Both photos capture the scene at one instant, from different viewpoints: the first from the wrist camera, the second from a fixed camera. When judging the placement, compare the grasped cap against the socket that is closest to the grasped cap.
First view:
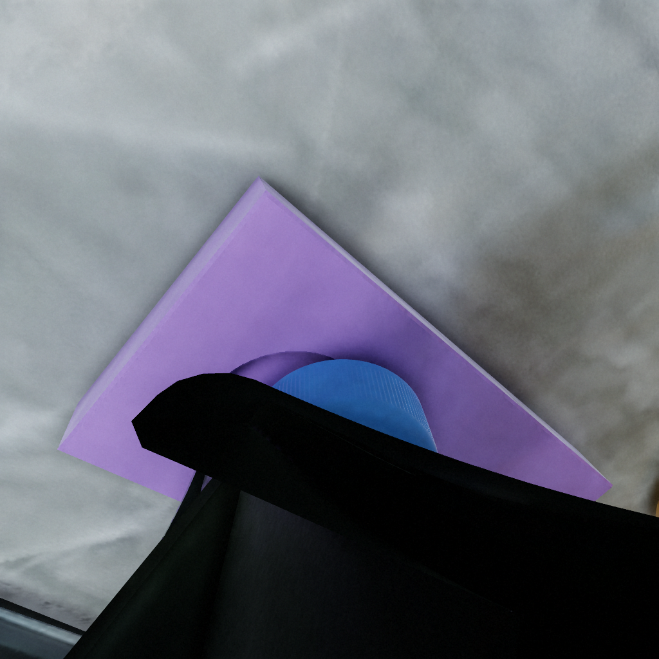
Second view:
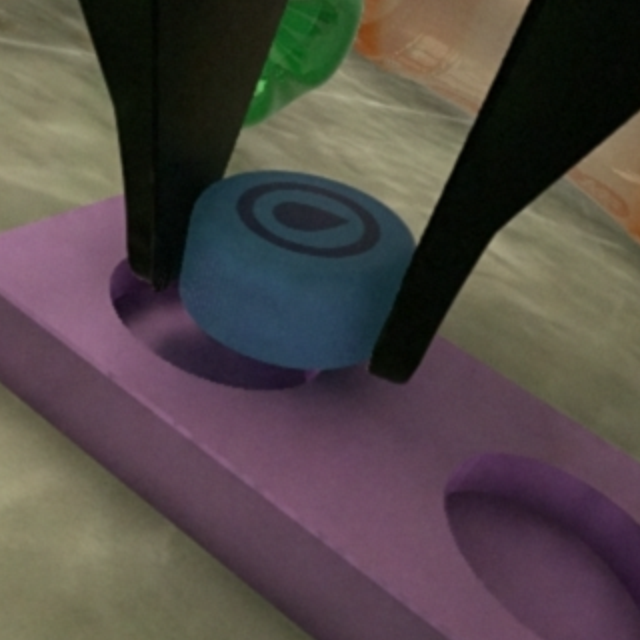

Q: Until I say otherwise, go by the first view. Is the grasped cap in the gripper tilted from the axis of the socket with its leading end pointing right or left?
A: right
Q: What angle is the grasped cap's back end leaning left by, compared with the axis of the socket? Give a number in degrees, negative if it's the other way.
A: 9
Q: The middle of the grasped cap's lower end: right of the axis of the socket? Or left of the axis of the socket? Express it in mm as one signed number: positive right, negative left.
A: 9
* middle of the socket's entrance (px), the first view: [288, 429]
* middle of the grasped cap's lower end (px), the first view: [339, 433]
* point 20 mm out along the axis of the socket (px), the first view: [305, 509]
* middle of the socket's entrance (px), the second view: [221, 311]
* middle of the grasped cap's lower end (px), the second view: [286, 299]
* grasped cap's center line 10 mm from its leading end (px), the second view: [301, 242]
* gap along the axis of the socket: 4 mm
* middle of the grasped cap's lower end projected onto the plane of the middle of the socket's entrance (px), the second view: [276, 320]
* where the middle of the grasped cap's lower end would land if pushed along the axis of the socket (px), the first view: [334, 420]
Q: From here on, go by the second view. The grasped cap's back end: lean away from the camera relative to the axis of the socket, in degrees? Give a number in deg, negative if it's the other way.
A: -4
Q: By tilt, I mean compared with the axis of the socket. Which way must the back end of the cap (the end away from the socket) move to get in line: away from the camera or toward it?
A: Away from the camera
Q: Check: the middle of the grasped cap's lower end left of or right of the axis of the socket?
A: right
